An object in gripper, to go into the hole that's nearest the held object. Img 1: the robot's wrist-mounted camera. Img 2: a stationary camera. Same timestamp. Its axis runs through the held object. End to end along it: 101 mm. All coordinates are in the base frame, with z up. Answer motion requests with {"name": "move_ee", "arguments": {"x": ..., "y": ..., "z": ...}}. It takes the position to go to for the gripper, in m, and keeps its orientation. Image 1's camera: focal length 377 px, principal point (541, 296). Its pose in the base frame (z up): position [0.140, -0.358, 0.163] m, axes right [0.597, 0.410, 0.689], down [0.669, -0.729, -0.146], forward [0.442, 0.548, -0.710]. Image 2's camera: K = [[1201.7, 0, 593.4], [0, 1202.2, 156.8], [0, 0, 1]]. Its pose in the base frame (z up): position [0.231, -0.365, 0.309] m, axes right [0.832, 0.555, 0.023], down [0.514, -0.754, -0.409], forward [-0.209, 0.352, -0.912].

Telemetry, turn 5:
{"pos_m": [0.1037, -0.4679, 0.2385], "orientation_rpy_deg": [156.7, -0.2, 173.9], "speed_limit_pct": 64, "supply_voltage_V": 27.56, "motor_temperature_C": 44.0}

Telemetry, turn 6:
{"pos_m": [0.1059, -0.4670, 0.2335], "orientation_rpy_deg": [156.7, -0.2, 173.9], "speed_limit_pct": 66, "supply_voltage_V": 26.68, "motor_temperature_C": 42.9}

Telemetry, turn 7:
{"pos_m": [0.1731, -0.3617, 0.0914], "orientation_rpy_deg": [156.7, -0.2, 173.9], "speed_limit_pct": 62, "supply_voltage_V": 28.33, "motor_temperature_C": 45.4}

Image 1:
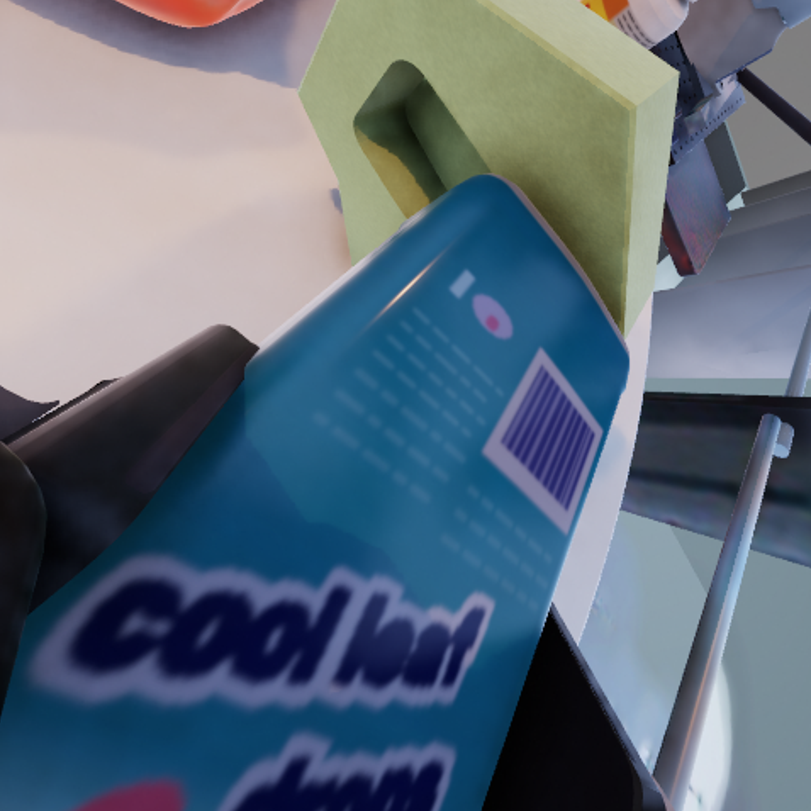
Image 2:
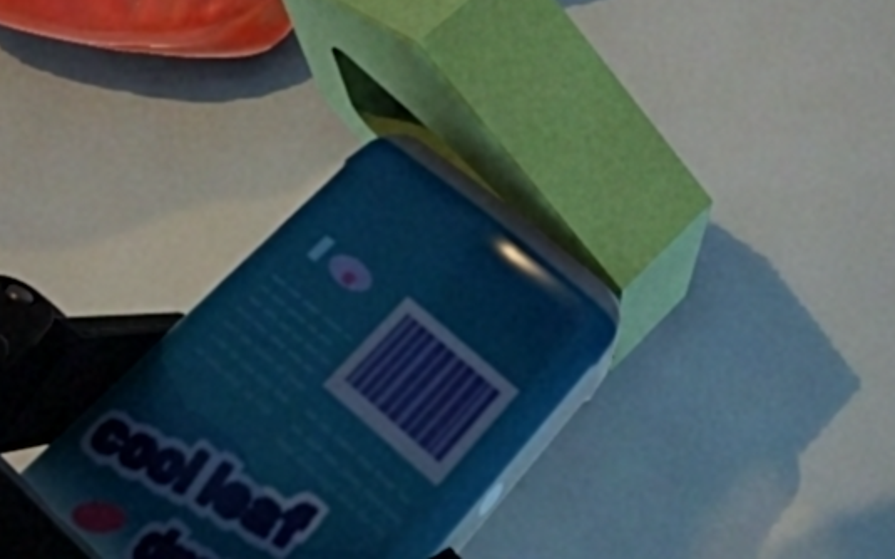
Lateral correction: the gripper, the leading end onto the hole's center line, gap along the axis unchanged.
{"name": "move_ee", "arguments": {"x": 0.1499, "y": -0.3574, "z": 0.0749}}

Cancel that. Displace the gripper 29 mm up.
{"name": "move_ee", "arguments": {"x": 0.1731, "y": -0.3617, "z": 0.1204}}
